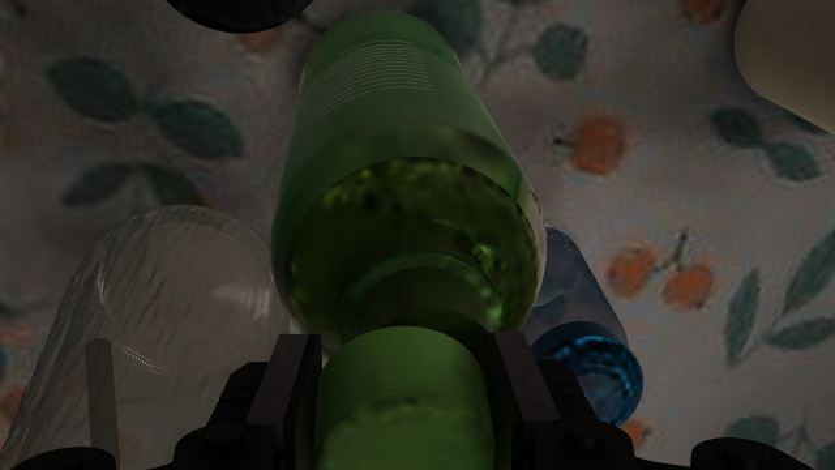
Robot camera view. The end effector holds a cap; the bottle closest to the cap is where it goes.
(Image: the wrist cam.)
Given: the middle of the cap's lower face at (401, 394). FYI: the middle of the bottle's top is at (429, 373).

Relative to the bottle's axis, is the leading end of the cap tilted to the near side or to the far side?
Near side
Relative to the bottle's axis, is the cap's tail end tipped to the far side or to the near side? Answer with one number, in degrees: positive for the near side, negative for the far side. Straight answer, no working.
-6.6
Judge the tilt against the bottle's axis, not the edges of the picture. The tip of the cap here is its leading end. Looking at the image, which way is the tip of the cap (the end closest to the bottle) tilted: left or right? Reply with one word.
right
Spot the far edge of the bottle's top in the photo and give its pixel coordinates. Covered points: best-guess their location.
(437, 434)
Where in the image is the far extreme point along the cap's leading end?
(410, 456)
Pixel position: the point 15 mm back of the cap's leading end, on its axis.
(405, 456)
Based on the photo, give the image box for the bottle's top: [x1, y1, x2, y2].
[356, 309, 501, 434]
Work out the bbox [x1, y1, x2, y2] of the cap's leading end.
[315, 325, 484, 457]
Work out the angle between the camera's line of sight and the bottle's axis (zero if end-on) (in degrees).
32.5 deg
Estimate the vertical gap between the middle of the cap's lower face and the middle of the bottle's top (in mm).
6 mm
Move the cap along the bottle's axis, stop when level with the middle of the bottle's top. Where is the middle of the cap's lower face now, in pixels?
(399, 376)
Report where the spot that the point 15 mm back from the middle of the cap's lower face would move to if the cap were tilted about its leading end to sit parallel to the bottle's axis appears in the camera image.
(406, 447)
